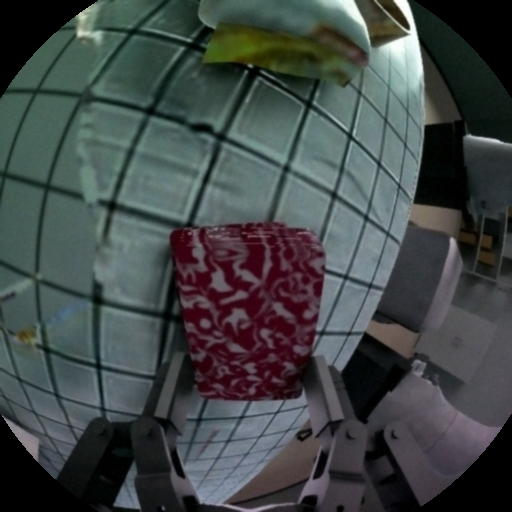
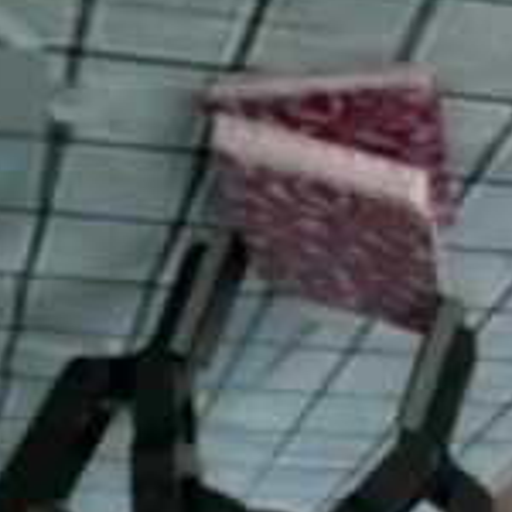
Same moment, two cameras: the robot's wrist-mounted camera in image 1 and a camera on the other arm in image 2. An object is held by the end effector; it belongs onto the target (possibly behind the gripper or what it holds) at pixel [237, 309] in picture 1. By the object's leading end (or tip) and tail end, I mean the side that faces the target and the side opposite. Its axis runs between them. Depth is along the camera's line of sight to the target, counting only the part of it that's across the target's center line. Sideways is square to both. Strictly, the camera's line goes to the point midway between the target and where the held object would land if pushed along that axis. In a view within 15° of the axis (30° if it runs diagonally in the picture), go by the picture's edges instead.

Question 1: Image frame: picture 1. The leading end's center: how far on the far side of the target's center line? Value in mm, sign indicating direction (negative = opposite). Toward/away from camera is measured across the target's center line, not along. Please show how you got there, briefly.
Picture 1: leading end at [247, 324], target at [237, 309]
Picture 2: leading end at [339, 217], target at [338, 169]
Let g be the gap along the axis, d the offset away from picture 1's camera, and s the offset to the right in picture 1
s ≈ 0.2 mm
In picture 1 it looks 8.2 mm out along the axis: 0.56 g + 0.83 d = 8.2
In picture 2 it looks 12.8 mm out along the axis: 0.9 g + 0.36 d - 0.25 s = 12.8
Solving: g = 14.1 mm, d = 0.3 mm
=> +0.3
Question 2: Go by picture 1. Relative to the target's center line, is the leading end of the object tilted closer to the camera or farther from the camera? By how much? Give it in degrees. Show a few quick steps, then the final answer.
Leading end at [247, 324]
10 mm back along its center line: [247, 336]
If it were straight, that would be at [256, 335]
The difference has a component of 3.1 px closer to the camera
At about 1.73 px/mm, that's 3.1 / 1.73 = 1.8 mm
Its tail end leans asin(1.8 / 10) = 10° that way, so its leading end points farther from the camera
=> farther, 10 degrees
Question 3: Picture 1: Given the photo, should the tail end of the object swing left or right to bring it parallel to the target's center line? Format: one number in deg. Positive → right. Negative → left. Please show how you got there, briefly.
Leading end at [247, 324]
10 mm back along its center line: [247, 336]
If it were straight, that would be at [256, 335]
The difference has a component of 7.3 px left
At about 2.34 px/mm, that's 7.3 / 2.34 = 3.1 mm
Its tail end leans asin(3.1 / 10) = 18° that way, so its leading end points right
=> +18
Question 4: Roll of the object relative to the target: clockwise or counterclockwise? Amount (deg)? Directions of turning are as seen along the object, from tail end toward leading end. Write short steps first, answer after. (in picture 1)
Across its leading end, its midline runs from [187, 322] to [308, 321]
Matched to the target, that would run from [187, 324] to [308, 320]
So it's rolled about 2° clockwise
=> clockwise, 2 degrees
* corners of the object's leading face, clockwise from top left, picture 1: [176, 229], [316, 228], [298, 382], [199, 383]
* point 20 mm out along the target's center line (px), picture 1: [251, 330]
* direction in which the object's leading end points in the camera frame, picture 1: [-0.03, -0.24, 0.97]
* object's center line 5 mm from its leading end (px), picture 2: [333, 233]
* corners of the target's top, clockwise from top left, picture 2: [194, 101], [428, 83], [460, 227], [261, 242]
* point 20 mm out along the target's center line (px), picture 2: [338, 237]
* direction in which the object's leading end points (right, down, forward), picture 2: [0.31, -0.84, 0.45]
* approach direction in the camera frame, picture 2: [-0.05, -0.88, 0.46]
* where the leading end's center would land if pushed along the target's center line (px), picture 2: [339, 169]
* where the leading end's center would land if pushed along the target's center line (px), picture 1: [238, 310]
